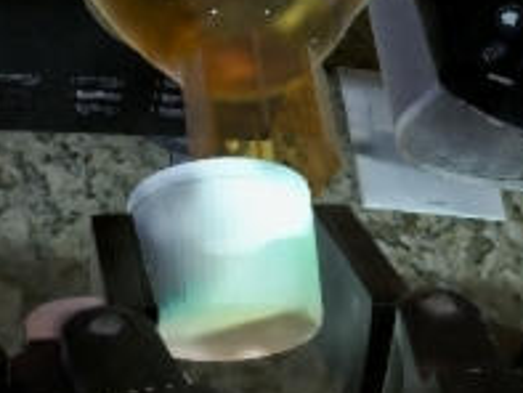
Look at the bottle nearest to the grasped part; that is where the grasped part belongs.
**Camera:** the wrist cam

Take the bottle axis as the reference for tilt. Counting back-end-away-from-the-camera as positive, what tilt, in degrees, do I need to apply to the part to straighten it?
-6 degrees
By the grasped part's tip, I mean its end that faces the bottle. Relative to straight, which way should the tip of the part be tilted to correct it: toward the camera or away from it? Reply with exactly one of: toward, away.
away
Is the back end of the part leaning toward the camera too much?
No
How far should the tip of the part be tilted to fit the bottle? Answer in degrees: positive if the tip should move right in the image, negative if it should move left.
-2°
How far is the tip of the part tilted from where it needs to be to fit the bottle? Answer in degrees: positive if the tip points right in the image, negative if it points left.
+2°
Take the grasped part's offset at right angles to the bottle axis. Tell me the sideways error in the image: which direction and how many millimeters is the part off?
Left, 9.0 mm
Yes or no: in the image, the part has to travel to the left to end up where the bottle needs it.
No
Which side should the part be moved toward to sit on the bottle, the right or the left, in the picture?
right
